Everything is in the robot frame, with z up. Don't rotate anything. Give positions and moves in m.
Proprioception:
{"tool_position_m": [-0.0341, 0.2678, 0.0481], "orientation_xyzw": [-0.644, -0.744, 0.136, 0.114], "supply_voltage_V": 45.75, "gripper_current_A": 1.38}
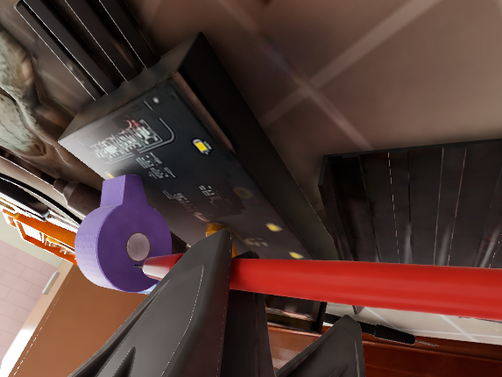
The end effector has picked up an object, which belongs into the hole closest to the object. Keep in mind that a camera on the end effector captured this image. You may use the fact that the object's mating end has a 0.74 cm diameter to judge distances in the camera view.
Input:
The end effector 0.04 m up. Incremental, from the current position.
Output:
[0.0000, 0.0000, 0.0400]
